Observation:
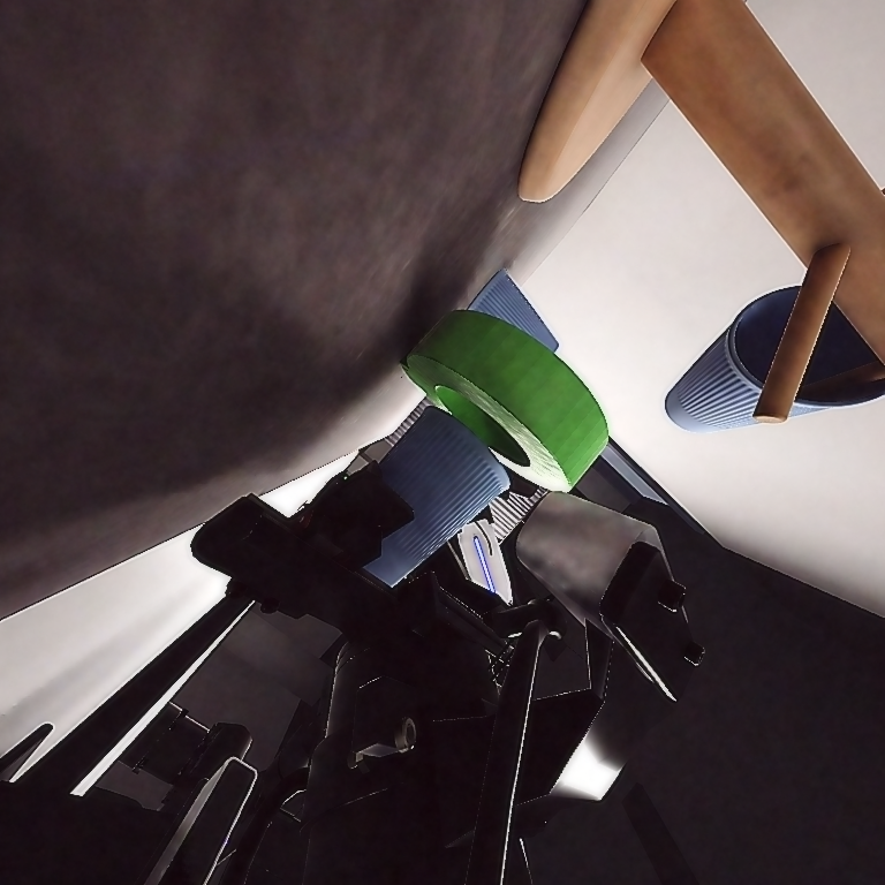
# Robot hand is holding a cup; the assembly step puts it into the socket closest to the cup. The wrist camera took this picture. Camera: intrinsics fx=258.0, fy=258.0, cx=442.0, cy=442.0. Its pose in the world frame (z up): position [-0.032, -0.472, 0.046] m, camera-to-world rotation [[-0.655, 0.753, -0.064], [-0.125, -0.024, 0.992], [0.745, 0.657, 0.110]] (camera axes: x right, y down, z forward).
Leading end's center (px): (465, 448)
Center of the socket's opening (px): (480, 427)
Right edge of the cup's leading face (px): (506, 488)
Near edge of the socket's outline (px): (490, 415)
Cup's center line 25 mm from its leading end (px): (441, 472)
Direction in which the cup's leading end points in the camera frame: [0.70, -0.68, 0.21]
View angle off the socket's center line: 78°
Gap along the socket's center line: 19 mm
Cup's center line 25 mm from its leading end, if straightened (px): (442, 474)
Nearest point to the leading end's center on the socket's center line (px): (463, 447)
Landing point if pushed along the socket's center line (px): (481, 428)
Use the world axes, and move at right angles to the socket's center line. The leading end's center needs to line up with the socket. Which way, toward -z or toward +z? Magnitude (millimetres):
1 mm -z
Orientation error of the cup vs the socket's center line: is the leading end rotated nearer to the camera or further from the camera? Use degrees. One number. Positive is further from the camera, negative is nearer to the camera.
9
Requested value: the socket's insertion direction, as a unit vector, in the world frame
[-1.00, 0.00, 0.00]
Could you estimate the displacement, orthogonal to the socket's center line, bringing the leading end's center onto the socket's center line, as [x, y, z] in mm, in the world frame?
[0.0, 1.1, -1.1]
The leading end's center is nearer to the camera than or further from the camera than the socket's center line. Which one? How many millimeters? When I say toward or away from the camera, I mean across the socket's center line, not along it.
Hard to tell from this view: probably between 9 mm nearer and 8 mm further. A closer look or another angle would help.
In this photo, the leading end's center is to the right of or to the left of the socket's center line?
Right
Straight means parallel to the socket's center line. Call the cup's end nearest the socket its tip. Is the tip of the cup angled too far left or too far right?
Too far right
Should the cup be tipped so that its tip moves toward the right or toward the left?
Its tip should move toward the left.
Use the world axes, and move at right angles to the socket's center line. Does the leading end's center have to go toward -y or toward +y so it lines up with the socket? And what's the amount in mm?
Hard to tell from this view: probably between 8 mm -y and 6 mm +y. I'd look again from closer, or from another side.
